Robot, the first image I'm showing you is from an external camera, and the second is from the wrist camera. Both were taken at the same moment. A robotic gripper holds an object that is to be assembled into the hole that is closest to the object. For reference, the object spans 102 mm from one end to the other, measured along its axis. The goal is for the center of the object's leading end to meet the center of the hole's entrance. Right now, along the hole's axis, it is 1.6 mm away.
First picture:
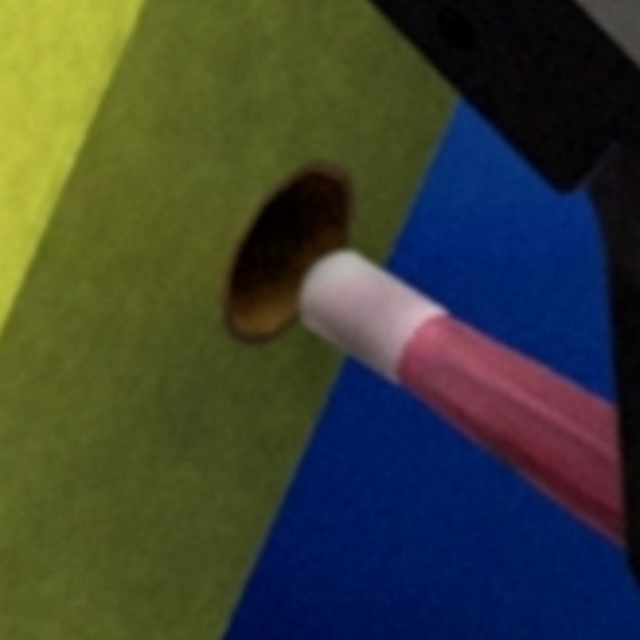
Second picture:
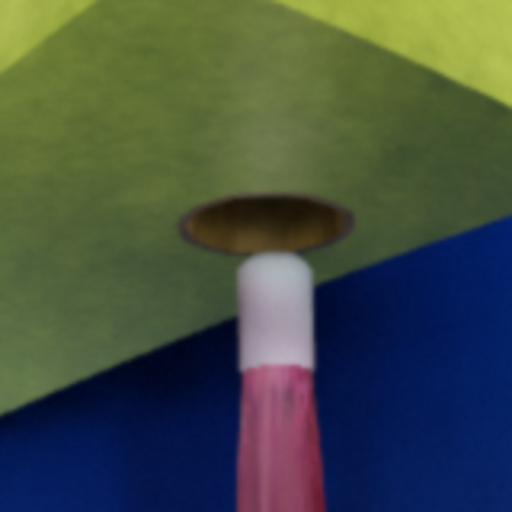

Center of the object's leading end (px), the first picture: [315, 280]
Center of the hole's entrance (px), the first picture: [288, 252]
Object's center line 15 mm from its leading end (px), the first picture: [511, 406]
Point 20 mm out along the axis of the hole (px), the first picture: [550, 398]
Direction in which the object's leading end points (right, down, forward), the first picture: [-0.76, -0.49, 0.44]
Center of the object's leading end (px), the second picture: [274, 255]
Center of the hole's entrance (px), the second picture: [266, 226]
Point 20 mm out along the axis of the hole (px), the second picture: [274, 510]
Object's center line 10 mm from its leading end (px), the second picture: [277, 396]
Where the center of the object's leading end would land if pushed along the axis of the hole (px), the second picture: [273, 234]
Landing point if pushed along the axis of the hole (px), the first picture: [295, 268]
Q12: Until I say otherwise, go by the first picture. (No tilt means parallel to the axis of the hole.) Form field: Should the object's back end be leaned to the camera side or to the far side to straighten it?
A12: The back end should be leaned 4.0° to the camera side.
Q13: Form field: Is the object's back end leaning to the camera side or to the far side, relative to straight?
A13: The back end leans 4.0° to the far side.
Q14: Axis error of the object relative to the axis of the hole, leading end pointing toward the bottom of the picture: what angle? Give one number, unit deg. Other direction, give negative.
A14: -3.6
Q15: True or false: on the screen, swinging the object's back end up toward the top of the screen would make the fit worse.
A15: False
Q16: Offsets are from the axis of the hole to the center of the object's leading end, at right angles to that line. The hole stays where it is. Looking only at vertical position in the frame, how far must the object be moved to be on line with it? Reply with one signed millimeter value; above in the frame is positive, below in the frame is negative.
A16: +1 mm
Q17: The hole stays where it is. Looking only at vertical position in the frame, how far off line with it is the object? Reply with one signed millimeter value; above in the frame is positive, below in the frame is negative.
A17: -1 mm
